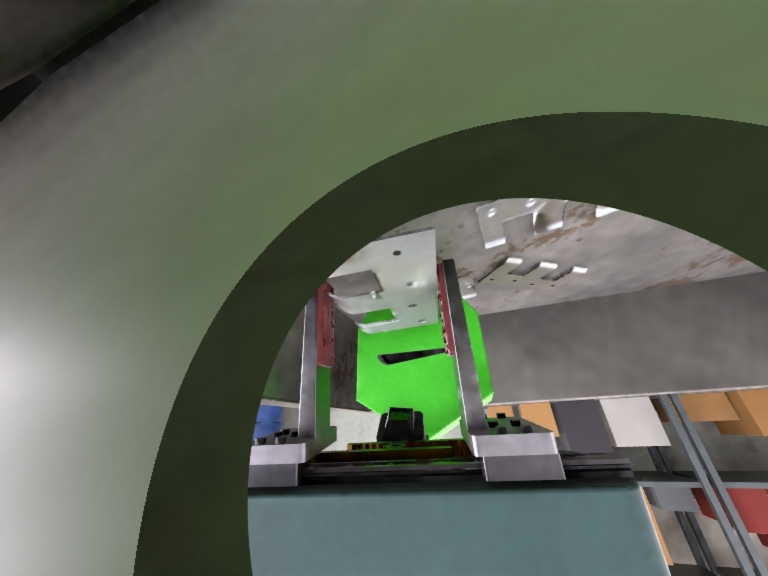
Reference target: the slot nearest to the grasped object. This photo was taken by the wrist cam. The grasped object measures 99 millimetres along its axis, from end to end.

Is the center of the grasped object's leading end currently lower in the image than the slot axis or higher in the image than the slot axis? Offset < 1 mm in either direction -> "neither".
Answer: higher
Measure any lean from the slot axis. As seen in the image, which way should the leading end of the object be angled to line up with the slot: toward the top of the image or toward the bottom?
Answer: bottom
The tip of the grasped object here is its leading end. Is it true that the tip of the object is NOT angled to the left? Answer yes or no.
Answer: no
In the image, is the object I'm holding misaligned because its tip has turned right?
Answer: No
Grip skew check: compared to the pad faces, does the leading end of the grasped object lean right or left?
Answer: right
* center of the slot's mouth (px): (416, 356)
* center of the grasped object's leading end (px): (398, 327)
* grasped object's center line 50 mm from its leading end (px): (384, 298)
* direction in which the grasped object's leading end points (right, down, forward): [0.19, 0.42, 0.89]
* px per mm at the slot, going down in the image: 1.4
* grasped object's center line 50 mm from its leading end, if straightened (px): (371, 297)
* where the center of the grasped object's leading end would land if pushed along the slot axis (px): (408, 338)
